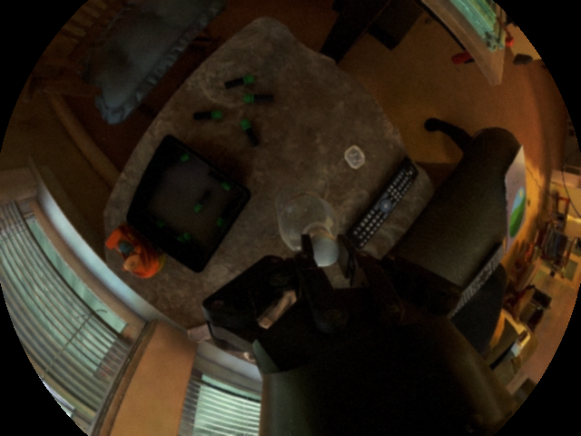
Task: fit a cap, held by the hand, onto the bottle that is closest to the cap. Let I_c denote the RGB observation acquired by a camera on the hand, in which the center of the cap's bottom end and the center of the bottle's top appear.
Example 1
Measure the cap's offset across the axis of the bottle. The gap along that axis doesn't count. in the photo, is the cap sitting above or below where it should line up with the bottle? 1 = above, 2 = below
2
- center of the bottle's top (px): (320, 242)
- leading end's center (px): (322, 247)
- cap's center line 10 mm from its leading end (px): (324, 252)
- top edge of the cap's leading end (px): (323, 232)
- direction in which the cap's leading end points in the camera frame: [-0.01, -0.22, 0.98]
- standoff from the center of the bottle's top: 2.9 mm
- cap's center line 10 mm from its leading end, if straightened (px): (325, 252)
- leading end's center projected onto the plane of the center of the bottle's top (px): (321, 246)
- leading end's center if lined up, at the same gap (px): (321, 243)
